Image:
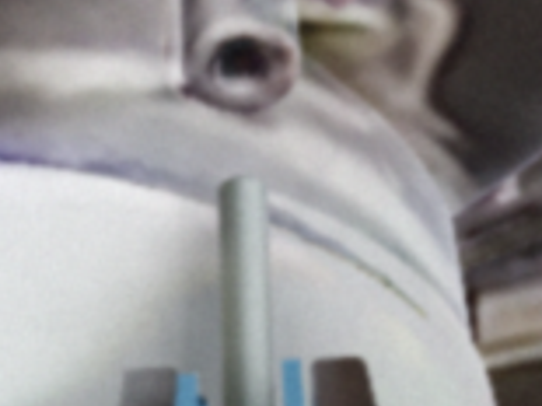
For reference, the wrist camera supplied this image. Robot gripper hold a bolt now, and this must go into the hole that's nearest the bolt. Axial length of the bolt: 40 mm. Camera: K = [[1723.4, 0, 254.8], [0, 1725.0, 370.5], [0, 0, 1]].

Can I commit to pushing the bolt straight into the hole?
No. Swing the bolt's back end 16.5 degrees toward the viewer, pivoting on its leading end. Move the bolt 3.1 mm toward the viewer. Then push it straight in.
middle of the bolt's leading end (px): [242, 186]
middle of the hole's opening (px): [241, 70]
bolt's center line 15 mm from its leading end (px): [246, 298]
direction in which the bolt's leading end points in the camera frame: [-0.03, -0.91, 0.42]
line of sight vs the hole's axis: 38.8 degrees
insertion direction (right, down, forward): [-0.03, -0.75, 0.66]
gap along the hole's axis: 17.9 mm
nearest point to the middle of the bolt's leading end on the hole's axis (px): [243, 166]
